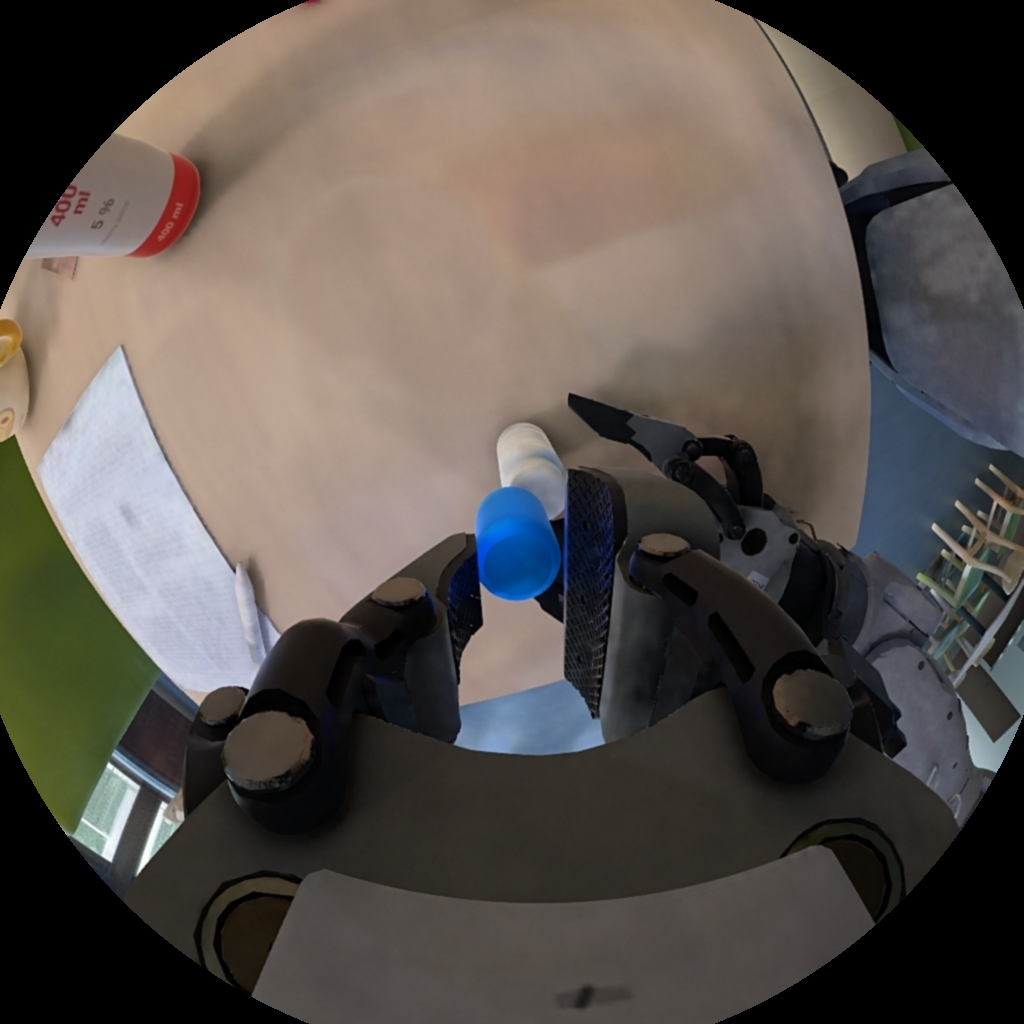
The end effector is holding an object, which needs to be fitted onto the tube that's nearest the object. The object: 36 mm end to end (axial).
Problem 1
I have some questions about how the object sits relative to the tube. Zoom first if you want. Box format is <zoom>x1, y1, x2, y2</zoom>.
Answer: <zoom>370, 420, 600, 650</zoom>
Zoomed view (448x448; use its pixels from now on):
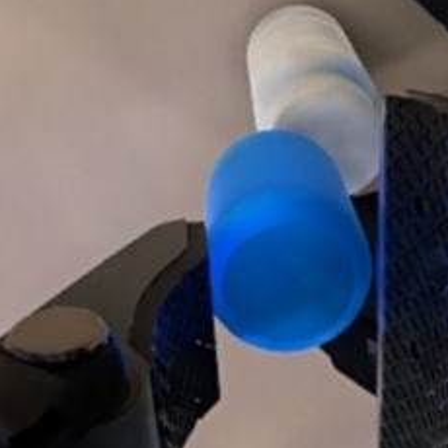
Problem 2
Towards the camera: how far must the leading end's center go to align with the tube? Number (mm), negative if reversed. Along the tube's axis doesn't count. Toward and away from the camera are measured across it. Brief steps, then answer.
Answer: Leading end at [274, 194], tube at [330, 150]
Gap along the axis ≈ 5.1 mm
Pushed straight on, it lands at [272, 182]
Its miss has a component of 17.0 px farther from the camera
Scale that way ≈ 4.81 px/mm
Offset = 17.0 / 4.81 = 3.5 mm
Answer: 3.5
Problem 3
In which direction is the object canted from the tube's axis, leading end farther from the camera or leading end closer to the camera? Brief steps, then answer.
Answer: If it were straight, the object would be seen about 29° from end-on
It's seen about 20° from end-on
Its tail end leans 29 - 20 = 9° closer to the camera, so its leading end points farther from the camera
Answer: Farther
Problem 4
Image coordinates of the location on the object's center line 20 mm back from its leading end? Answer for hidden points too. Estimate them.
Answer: [281, 238]
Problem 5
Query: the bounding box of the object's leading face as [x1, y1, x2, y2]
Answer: [206, 129, 341, 256]
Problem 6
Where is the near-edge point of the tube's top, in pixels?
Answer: [318, 96]
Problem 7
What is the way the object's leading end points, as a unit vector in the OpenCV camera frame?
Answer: [-0.05, -0.32, 0.95]
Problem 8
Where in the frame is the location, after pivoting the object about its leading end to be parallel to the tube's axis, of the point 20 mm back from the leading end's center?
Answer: [284, 255]
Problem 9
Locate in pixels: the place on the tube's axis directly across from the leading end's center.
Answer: [334, 162]
